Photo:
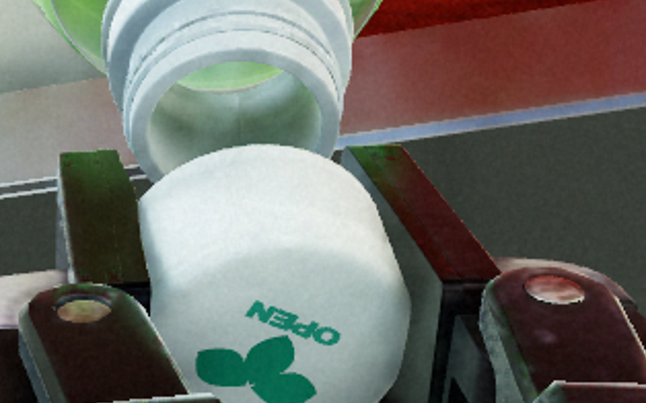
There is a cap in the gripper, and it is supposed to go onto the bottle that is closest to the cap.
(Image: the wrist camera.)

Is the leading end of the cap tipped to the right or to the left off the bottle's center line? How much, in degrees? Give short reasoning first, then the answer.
Leading end at [245, 252]
10 mm back along its center line: [260, 309]
If it were straight, that would be at [251, 317]
The difference has a component of 10.0 px to the right
At about 9.53 px/mm, that's 10.0 / 9.53 = 1.0 mm
Its back end leans asin(1.0 / 10) = 6° that way, so its leading end points to the left
Answer: Left, 6°
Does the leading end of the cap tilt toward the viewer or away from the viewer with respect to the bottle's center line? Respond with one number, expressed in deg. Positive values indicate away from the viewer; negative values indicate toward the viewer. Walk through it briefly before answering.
If it were straight, the cap would be seen about 44° from end-on
It's seen about 39° from end-on
Its back end leans 44 - 39 = 5° toward the viewer, so its leading end points away from the viewer
Answer: 5
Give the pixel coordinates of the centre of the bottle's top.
[234, 133]
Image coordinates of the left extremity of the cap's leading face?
[112, 273]
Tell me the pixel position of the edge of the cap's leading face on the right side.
[380, 231]
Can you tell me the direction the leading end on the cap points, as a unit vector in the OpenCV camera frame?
[-0.05, -0.63, 0.77]
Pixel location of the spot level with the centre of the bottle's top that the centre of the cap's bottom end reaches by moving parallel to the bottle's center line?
[235, 133]
